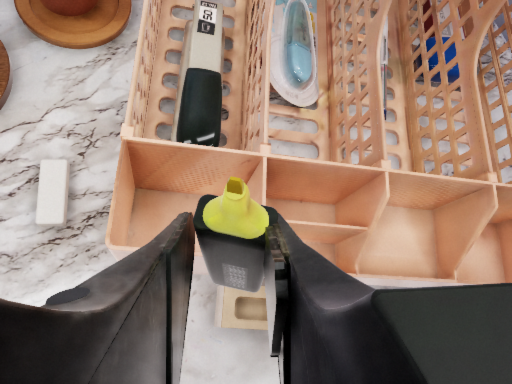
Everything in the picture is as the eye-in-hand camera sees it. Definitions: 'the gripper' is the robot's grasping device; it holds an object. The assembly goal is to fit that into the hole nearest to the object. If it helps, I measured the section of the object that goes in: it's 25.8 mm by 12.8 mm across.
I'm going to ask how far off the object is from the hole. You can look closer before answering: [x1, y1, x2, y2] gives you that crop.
[110, 144, 350, 384]
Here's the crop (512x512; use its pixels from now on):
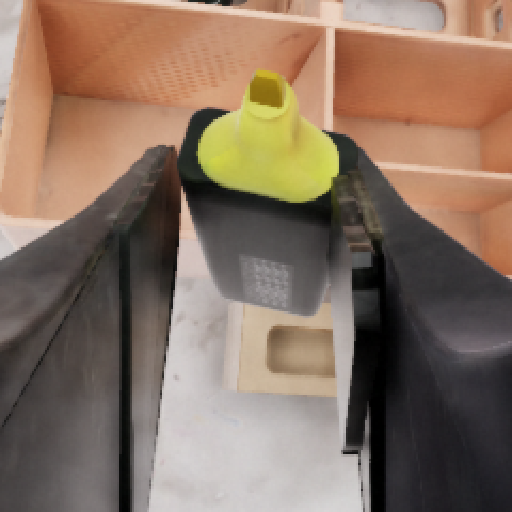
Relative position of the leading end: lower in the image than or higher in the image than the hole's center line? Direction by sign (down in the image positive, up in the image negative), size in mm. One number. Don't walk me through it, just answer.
-13
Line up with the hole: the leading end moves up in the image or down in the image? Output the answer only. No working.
down
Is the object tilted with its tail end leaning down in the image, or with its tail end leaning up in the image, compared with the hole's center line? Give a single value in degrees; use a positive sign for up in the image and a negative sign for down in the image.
+10
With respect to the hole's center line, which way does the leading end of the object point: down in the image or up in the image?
down
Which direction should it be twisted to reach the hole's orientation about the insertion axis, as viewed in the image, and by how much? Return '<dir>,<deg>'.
counterclockwise,10
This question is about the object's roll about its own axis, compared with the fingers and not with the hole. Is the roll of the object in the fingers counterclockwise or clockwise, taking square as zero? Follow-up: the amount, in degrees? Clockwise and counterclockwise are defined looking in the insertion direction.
clockwise, 13°
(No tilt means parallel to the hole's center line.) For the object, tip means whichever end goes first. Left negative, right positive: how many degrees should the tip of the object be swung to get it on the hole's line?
-11°
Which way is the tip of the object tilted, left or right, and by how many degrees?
Right, 11 degrees
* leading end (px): (271, 285)
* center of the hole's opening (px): (309, 351)
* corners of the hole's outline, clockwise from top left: (268, 324), (353, 330), (351, 378), (264, 373)
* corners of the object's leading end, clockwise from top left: (227, 250), (327, 271), (316, 321), (214, 298)
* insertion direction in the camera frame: [-0.23, 0.30, 0.93]
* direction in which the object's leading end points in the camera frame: [-0.04, 0.47, 0.88]
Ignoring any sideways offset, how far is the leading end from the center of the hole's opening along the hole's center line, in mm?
Hard to tell from nearly end-on: roughly 43 to 71 mm. A side view would help.
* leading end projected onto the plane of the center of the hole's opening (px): (232, 306)
